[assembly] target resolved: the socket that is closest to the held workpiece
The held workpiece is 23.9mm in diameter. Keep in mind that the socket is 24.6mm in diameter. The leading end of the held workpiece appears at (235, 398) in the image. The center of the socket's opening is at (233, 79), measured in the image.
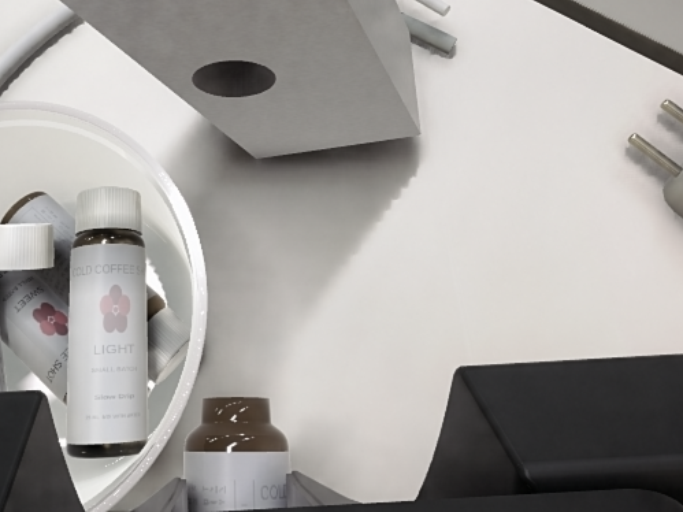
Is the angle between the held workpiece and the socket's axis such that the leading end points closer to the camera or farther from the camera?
Farther
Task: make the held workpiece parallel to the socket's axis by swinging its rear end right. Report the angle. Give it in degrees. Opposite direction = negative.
-1
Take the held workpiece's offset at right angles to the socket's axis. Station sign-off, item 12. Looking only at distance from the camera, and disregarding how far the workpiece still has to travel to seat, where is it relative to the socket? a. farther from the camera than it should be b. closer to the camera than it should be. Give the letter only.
b
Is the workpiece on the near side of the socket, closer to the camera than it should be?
Yes
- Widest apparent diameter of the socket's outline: 84 px
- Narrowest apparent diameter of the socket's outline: 37 px
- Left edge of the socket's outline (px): (191, 80)
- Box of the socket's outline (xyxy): [191, 60, 275, 97]
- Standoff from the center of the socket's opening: 87.0 mm
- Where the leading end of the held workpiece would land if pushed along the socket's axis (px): (234, 64)
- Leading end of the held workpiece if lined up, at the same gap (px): (234, 399)
